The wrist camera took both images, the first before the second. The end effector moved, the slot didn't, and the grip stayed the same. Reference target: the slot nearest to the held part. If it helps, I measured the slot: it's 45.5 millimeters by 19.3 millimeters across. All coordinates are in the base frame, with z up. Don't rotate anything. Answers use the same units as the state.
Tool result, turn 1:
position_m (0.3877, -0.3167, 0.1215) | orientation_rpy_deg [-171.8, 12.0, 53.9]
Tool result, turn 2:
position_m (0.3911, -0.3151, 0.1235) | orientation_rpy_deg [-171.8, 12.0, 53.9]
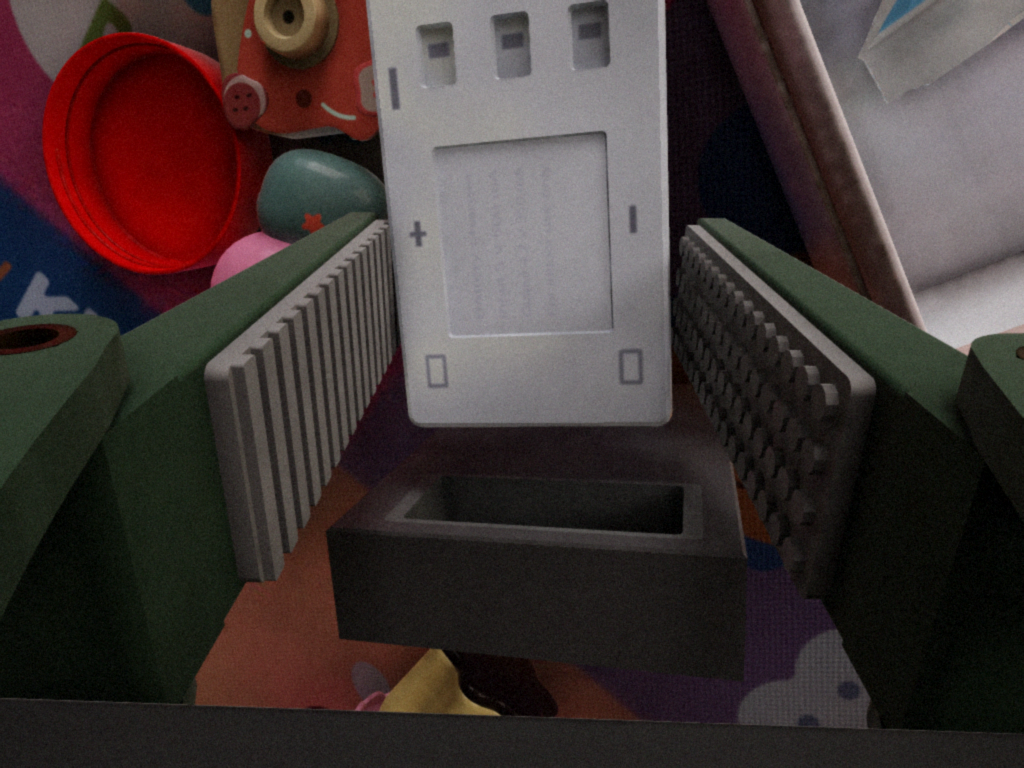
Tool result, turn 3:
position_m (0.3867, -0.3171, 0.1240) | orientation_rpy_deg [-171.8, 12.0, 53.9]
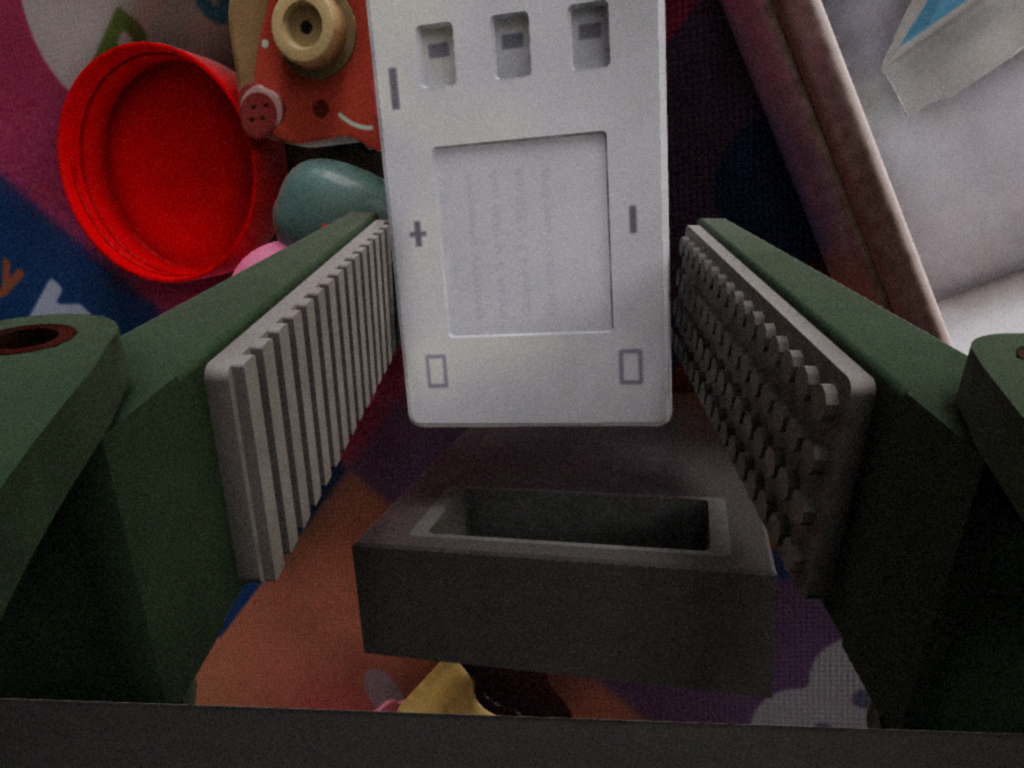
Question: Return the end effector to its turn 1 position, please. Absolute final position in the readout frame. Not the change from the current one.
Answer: (0.3877, -0.3167, 0.1215)
